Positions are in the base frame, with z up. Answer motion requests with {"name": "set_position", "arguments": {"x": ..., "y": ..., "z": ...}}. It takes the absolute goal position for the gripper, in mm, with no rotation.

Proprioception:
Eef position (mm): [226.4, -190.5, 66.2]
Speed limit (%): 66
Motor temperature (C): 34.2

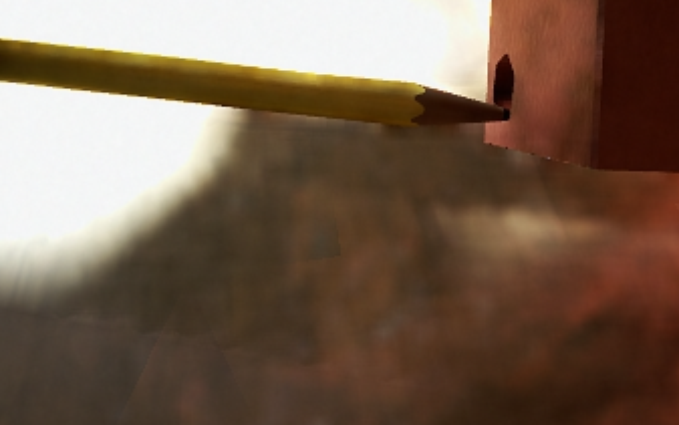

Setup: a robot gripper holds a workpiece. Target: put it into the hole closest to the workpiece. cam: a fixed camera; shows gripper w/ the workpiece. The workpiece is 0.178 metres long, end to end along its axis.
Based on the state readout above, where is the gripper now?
[226.4, -190.5, 66.2]
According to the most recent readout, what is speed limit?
66%
